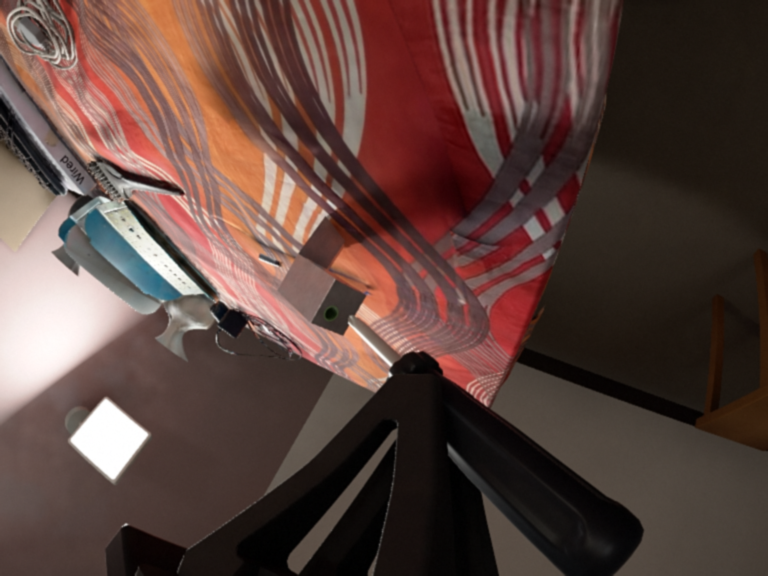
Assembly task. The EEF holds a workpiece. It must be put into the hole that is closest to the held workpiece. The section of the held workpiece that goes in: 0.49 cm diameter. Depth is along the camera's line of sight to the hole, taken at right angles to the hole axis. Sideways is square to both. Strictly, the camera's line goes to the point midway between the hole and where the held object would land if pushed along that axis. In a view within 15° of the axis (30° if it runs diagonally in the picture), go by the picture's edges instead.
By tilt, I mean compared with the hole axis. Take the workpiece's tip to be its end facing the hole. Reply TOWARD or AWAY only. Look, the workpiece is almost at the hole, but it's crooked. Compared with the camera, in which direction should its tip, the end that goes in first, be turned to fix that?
TOWARD

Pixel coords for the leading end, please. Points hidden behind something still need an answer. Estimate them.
(350, 316)

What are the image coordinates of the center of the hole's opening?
(331, 313)

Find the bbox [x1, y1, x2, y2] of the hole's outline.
[325, 307, 337, 319]

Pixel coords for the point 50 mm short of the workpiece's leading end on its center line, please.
(416, 381)

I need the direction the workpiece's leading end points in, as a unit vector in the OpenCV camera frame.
[-0.47, -0.32, 0.82]

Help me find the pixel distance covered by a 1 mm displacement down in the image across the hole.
2.3

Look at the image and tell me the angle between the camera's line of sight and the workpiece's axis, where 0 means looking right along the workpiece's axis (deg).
33°

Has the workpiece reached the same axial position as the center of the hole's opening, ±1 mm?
No

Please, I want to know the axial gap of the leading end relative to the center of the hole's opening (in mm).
12.5 mm

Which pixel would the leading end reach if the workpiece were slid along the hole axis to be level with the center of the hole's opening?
(334, 305)

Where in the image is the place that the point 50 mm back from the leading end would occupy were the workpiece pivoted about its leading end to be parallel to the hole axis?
(434, 380)
